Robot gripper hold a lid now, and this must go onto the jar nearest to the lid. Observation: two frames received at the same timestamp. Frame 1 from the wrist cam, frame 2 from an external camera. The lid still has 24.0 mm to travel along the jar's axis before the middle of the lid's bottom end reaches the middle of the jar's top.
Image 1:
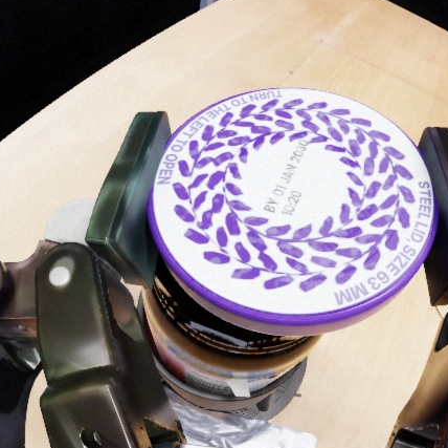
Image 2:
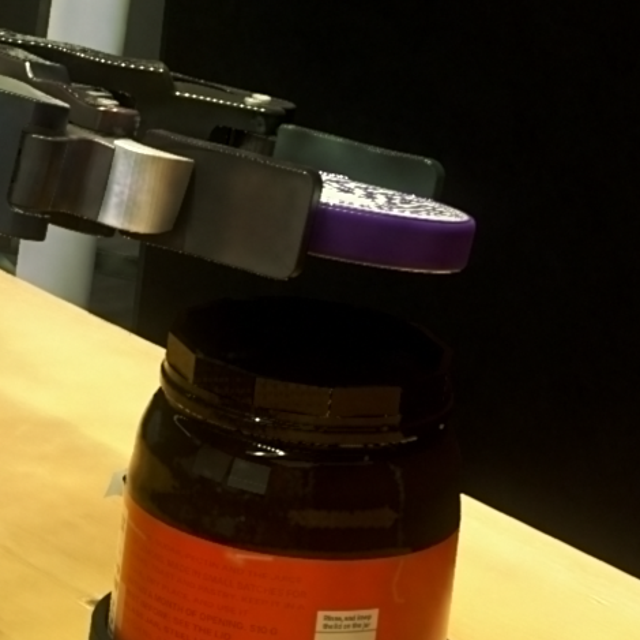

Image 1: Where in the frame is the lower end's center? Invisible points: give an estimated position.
[292, 202]
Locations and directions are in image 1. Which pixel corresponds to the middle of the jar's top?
[253, 241]
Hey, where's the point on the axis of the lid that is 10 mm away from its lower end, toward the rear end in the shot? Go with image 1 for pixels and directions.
[294, 175]
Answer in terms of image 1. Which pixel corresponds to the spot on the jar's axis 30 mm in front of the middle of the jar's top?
[274, 179]
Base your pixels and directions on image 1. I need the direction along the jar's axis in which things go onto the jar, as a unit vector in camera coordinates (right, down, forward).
[-0.22, 0.67, 0.71]
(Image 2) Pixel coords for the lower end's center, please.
[308, 234]
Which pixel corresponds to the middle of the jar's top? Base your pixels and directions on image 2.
[312, 340]
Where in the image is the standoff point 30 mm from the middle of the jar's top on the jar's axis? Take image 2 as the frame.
[328, 201]
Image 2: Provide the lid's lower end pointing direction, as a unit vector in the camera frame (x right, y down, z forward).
[-0.21, 0.97, 0.14]
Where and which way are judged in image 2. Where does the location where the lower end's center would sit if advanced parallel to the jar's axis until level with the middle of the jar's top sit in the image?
[295, 345]
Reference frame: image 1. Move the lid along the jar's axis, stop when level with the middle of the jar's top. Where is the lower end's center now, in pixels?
[272, 248]
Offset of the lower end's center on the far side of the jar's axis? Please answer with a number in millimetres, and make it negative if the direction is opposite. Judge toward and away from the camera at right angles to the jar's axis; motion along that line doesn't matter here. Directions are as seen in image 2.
-4.9
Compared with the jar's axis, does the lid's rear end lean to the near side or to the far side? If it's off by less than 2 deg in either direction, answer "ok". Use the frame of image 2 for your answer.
far side
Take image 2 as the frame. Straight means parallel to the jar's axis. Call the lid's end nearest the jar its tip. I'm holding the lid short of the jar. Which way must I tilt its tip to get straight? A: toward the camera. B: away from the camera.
B
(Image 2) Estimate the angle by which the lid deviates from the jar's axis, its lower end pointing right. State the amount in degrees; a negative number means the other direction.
-5
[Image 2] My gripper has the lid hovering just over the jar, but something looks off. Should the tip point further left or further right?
Further right.
